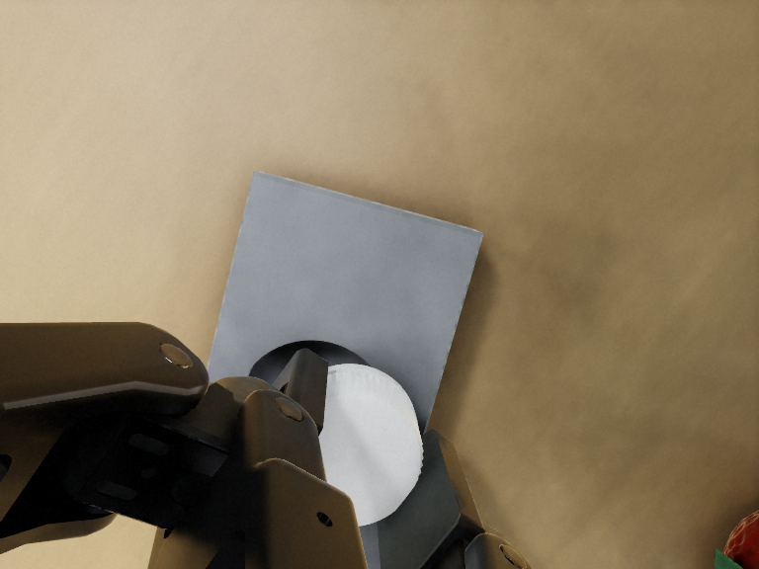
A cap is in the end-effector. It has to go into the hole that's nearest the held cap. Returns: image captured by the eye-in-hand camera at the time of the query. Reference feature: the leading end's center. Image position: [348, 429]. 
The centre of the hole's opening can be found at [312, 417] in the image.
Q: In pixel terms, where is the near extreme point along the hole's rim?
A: [331, 342]
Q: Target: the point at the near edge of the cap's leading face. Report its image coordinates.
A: [365, 365]
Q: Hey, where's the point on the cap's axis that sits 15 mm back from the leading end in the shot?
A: [350, 458]
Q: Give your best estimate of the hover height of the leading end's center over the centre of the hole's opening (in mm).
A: 1.8 mm
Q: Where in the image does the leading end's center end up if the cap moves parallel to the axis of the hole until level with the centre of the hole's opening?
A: [349, 426]
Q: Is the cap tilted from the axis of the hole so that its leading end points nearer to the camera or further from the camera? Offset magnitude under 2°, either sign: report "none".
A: none
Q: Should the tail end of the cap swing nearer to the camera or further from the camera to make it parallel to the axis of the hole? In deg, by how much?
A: nearer, 1°
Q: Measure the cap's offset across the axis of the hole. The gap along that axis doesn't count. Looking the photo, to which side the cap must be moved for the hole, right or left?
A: Left
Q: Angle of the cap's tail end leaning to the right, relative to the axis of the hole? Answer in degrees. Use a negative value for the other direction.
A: 5
